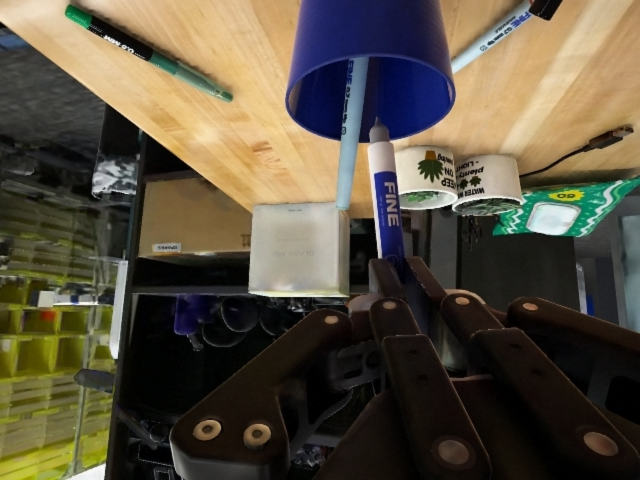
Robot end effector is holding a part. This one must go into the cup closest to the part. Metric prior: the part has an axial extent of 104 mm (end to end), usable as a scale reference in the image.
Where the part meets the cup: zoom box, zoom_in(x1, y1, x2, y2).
zoom_in(220, 0, 560, 340)
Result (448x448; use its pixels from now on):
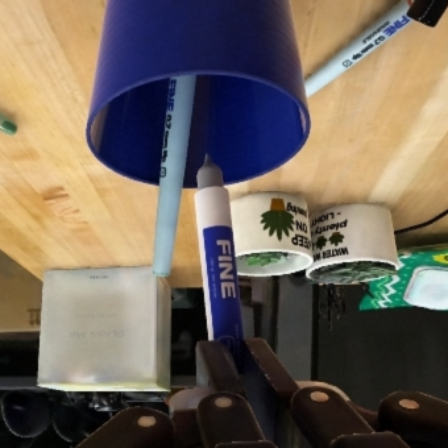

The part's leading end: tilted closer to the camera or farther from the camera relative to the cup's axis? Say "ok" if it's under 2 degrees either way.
ok

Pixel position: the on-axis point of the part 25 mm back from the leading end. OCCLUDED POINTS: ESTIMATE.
(214, 221)

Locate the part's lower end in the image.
(207, 153)

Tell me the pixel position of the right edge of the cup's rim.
(304, 136)

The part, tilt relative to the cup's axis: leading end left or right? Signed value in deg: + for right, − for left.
-5

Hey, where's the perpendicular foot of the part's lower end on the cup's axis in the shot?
(195, 170)

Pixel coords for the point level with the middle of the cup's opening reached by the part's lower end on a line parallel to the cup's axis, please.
(207, 123)

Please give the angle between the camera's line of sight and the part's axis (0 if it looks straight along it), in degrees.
62

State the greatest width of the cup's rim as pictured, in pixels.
216

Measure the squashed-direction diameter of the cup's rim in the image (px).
111

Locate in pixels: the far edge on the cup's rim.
(196, 187)

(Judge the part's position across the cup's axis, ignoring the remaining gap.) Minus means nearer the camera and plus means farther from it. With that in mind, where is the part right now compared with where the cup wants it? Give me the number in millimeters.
-12 mm

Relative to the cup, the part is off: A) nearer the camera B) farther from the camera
A

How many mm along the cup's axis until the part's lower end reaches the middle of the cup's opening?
12 mm

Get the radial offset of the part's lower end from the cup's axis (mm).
13
